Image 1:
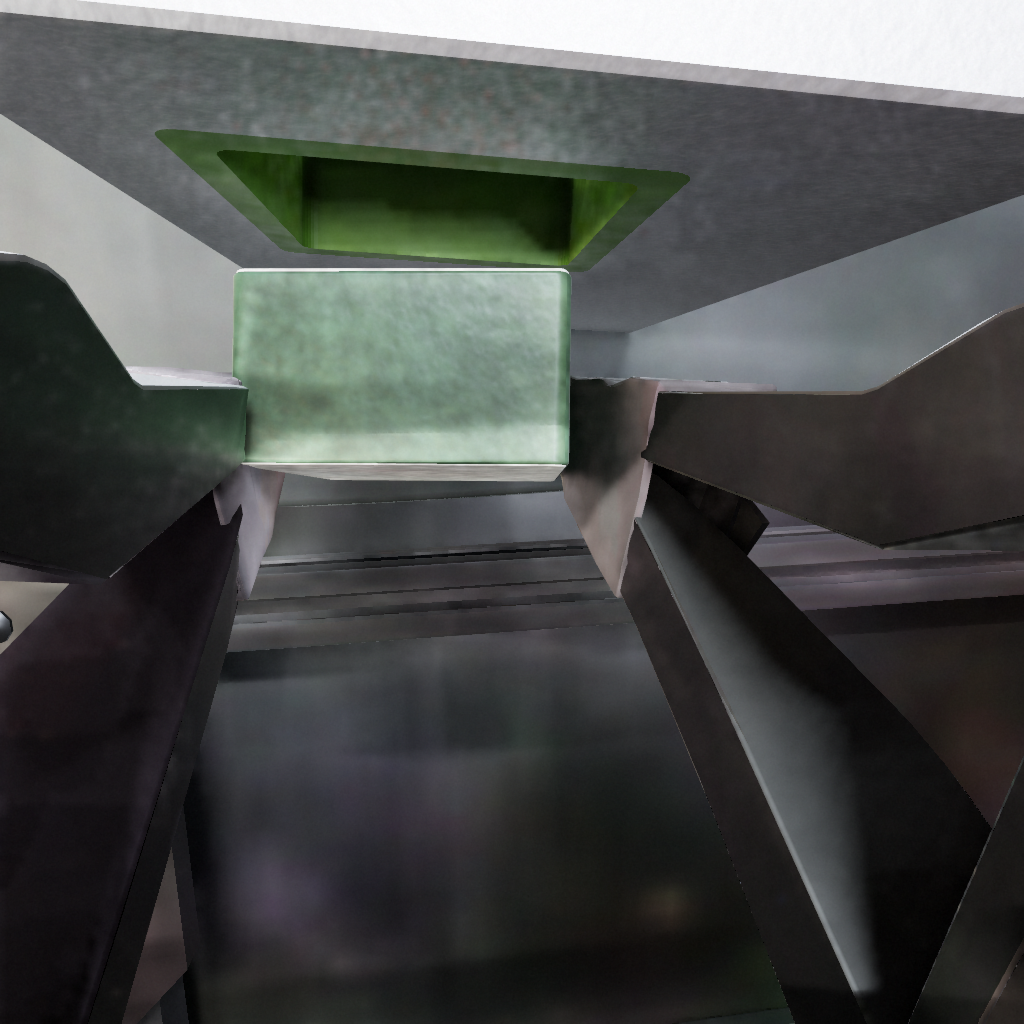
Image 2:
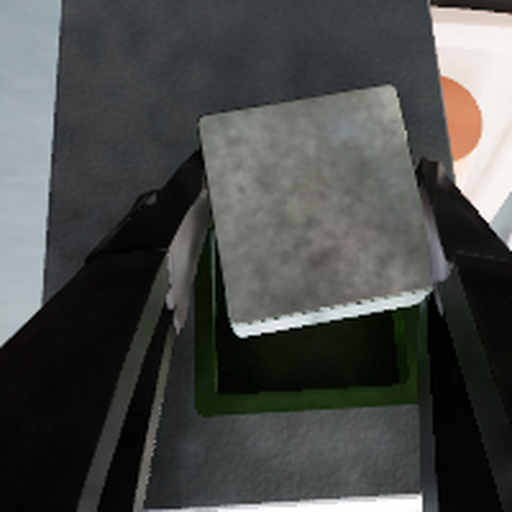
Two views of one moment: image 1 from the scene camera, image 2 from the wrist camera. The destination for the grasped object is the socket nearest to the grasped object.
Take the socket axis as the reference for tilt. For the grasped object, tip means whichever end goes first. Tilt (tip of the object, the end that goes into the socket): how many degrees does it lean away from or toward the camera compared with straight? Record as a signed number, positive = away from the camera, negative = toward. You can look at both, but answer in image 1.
9°
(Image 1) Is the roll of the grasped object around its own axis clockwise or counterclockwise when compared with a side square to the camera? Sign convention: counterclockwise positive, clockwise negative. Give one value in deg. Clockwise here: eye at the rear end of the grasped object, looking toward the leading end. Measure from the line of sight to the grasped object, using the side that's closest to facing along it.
9
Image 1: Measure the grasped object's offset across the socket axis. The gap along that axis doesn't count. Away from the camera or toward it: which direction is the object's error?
Away from the camera.
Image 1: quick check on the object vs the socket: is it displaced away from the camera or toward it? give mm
away from the camera, 10.6 mm
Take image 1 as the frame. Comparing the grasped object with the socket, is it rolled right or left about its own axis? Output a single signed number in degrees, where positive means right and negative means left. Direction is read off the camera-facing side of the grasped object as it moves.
-7
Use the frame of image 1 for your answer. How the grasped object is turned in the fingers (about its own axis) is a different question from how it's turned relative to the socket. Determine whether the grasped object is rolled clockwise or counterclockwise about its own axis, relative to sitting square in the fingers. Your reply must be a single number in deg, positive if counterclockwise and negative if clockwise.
14
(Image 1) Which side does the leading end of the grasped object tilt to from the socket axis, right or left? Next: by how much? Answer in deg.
left, 1 degree
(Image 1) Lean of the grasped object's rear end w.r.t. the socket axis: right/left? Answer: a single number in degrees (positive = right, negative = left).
1
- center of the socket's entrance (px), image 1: (436, 223)
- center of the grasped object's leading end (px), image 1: (426, 315)
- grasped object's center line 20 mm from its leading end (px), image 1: (425, 466)
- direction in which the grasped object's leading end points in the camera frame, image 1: [0.01, -1.00, 0.00]
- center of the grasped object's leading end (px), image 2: (311, 224)
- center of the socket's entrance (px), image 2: (306, 291)
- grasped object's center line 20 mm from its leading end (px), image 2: (315, 201)
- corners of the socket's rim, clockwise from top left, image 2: (210, 205), (389, 197), (410, 384), (214, 395)
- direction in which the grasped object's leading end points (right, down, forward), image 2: [-0.03, 0.28, 0.96]
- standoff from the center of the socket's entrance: 9.1 mm
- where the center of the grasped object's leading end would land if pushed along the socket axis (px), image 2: (309, 240)
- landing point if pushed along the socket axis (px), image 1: (428, 243)
